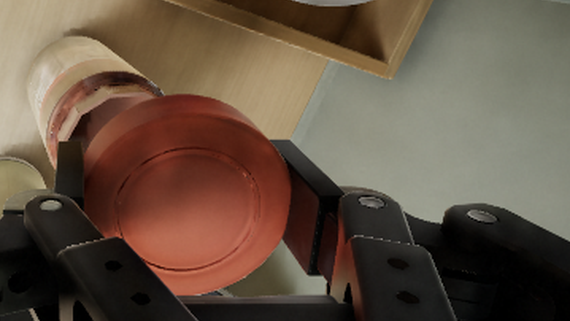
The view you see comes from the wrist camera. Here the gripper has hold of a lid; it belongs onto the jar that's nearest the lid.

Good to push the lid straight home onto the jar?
Not yet. Swing the lid's rear end 8.0° right and 4.7° up in the image, pivoting on its leading end. Move the lid 1.4 mm left and 9.6 mm down in the image. Then slide it straight on.

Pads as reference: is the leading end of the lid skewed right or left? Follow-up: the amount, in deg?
Left, 0.9°
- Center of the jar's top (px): [126, 155]
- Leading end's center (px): [174, 185]
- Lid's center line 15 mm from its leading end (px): [185, 214]
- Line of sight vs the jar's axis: 26.5°
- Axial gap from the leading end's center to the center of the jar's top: 47.0 mm
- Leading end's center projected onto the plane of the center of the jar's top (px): [130, 130]
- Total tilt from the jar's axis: 9.3°
